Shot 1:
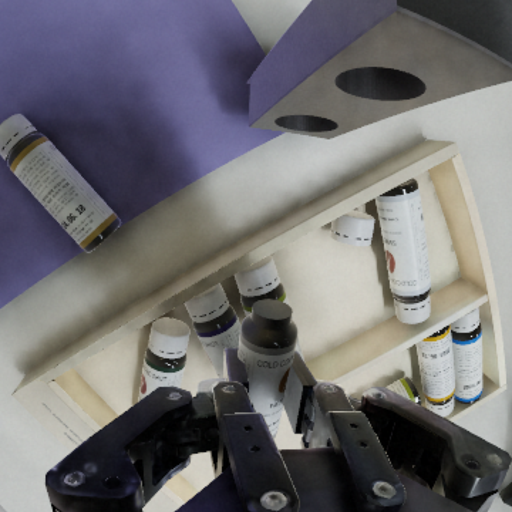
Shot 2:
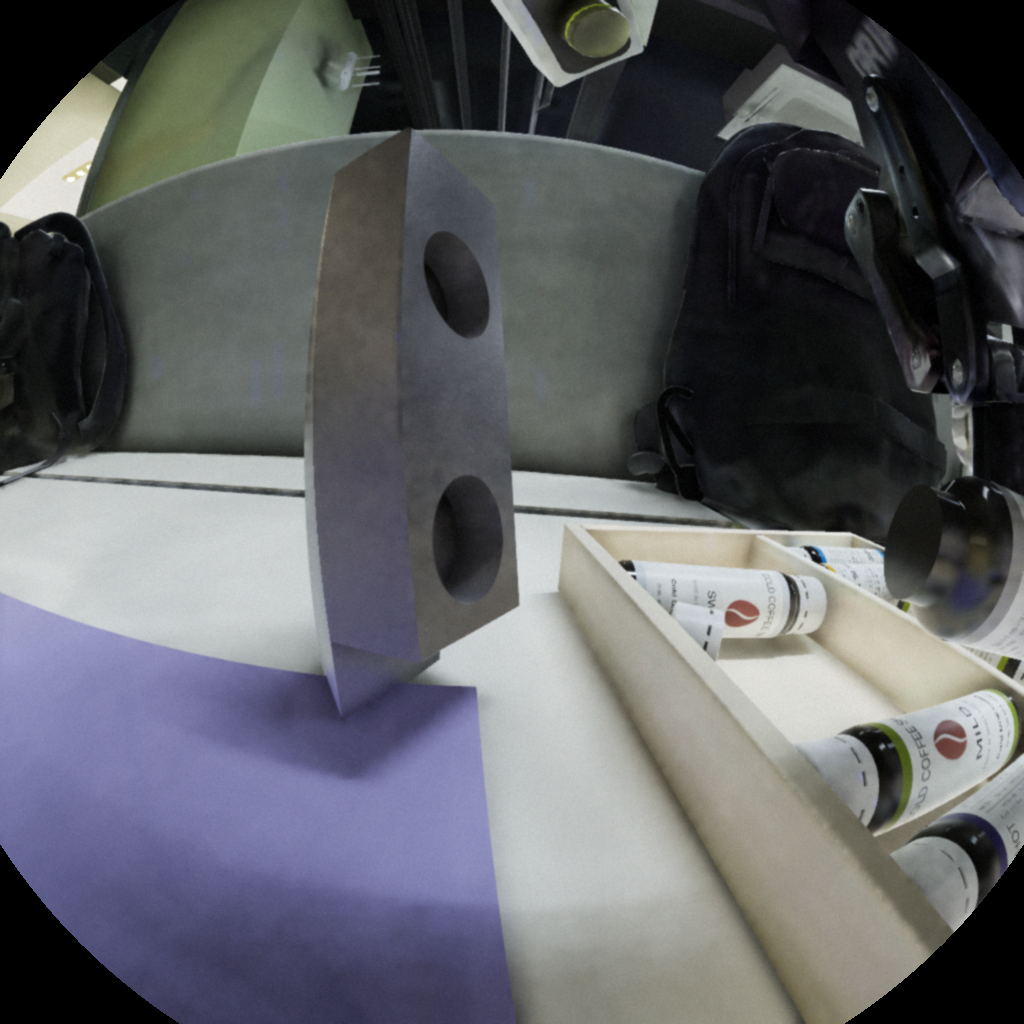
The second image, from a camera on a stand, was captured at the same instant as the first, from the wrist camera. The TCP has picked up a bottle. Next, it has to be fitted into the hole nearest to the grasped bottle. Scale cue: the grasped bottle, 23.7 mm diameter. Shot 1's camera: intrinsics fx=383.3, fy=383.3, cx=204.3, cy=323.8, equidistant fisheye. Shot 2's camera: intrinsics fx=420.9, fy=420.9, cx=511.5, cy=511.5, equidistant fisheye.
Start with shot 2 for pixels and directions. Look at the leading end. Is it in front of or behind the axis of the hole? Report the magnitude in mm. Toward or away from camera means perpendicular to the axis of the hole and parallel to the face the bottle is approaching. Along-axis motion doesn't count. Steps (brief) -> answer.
Shot 2: leading end at [910, 541], hole at [472, 539]
Shot 1: leading end at [272, 308], hole at [306, 124]
Let g be the gap along the axis, d the offset away from shot 2's camera, and s the offset downward in shot 2
s ≈ 2.2 mm
In shot 2 it looks 57.4 mm out along the axis: 0.84 g + 0.54 d - 0.01 s = 57.4
In shot 1 it looks -8.4 mm across the axis (right is positive): 0.87 d - 0.49 s = -8.4
Solving: g = 73.8 mm, d = -8.4 mm
Answer: 8.4 mm in front
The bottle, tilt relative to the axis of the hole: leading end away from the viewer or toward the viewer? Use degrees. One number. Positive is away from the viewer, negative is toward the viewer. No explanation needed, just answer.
-5
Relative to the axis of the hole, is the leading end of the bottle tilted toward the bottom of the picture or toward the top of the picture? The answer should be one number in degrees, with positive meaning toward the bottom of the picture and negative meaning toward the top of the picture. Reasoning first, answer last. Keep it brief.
Leading end at [910, 541]
10 mm back along its center line: [958, 557]
If it were straight, that would be at [963, 538]
The difference has a component of 19.3 px toward the bottom of the picture
At about 7.12 px/mm, that's 19.3 / 7.12 = 2.7 mm
Its tail end leans asin(2.7 / 10) = 16° that way, so its leading end points toward the top of the picture
Answer: -16
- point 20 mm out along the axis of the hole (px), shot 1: [304, 173]
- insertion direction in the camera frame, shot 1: [0.05, -0.96, -0.27]
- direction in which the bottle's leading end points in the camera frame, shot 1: [0.03, -0.85, -0.53]
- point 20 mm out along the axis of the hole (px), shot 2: [572, 538]
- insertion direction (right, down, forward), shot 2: [-0.89, 0.04, 0.45]
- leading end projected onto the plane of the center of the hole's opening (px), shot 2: [446, 550]
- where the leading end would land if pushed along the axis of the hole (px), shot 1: [284, 121]
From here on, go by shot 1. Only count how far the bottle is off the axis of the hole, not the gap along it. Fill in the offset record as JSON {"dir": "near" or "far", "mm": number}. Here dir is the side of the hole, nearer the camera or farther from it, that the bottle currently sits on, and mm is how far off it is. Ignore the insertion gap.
{"dir": "near", "mm": 2.0}
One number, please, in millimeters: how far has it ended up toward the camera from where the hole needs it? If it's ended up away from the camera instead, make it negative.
+2.0 mm
